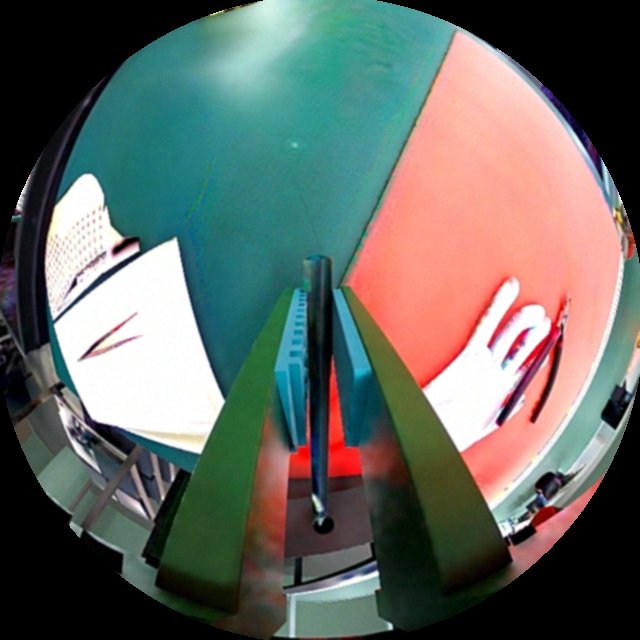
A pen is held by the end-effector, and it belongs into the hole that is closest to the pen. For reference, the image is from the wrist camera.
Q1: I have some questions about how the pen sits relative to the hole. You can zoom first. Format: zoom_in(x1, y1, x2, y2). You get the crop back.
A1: zoom_in(280, 480, 380, 580)
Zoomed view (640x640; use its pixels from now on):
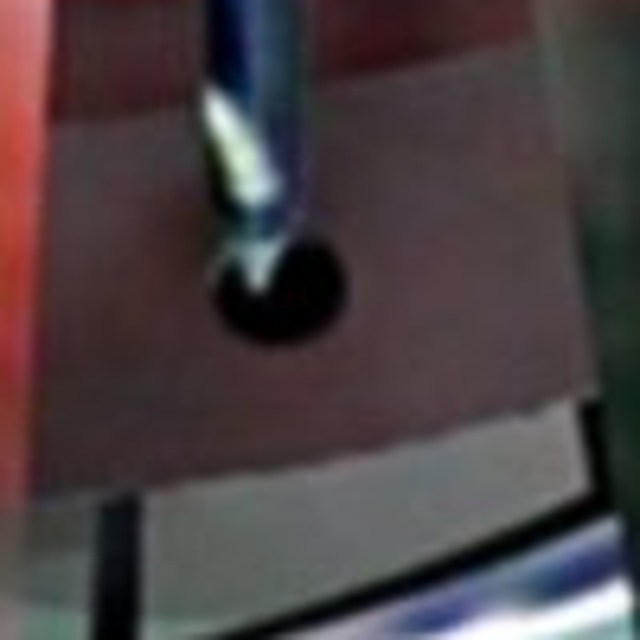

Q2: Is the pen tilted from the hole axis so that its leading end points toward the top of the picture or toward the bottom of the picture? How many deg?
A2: down, 25.4°

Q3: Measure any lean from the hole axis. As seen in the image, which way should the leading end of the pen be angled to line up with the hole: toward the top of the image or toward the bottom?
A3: top

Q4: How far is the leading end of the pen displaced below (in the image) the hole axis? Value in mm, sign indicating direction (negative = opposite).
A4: 0.2
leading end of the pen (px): (256, 284)
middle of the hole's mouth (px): (277, 285)
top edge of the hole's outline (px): (277, 225)
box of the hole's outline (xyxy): [208, 226, 346, 344]
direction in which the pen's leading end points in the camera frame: [0.00, 0.99, 0.14]
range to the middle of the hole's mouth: 15.4 cm

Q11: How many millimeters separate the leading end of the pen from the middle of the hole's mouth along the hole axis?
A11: Unclear from nearly end-on: roughly 0 to 9 mm. A side view would settle it.
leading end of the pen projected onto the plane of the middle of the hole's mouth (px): (256, 287)
